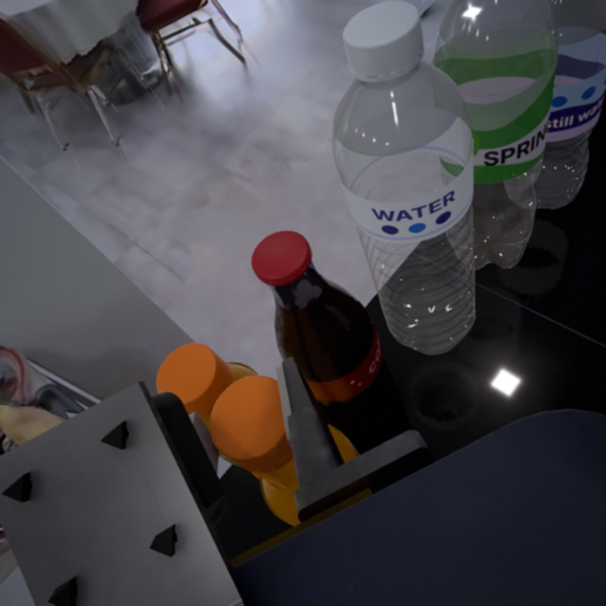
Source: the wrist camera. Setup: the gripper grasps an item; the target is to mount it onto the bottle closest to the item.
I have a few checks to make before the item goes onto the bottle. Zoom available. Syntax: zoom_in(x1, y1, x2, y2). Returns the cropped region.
zoom_in(160, 370, 330, 540)
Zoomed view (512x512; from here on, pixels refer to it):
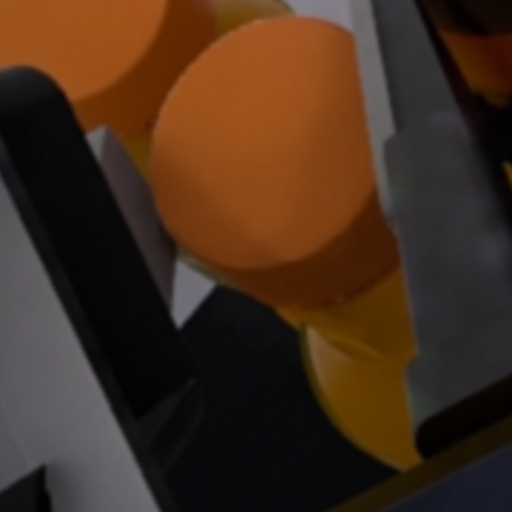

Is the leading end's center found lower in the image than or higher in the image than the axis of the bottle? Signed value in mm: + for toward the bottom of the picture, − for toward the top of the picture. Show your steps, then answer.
Leading end at [320, 182], bottle at [359, 235]
Gap along the axis ≈ 13.6 mm
Pushed straight on, it lands at [356, 212]
Its miss has a component of 22.8 px toward the top of the picture
Scale that way ≈ 7.39 px/mm
Offset = 22.8 / 7.39 = 3.1 mm
Final answer: -3.1

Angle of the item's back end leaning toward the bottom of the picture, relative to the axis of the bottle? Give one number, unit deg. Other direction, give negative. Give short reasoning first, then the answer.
Leading end at [320, 182]
10 mm back along its center line: [291, 156]
If it were straight, that would be at [291, 157]
The difference has a component of 0.2 px toward the top of the picture
At about 7.94 px/mm, that's 0.2 / 7.94 = 0.0 mm
Its back end leans asin(0.0 / 10) = 0° that way
Final answer: 0
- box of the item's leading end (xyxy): [205, 62, 440, 312]
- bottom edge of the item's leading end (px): [315, 312]
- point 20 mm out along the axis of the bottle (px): [306, 190]
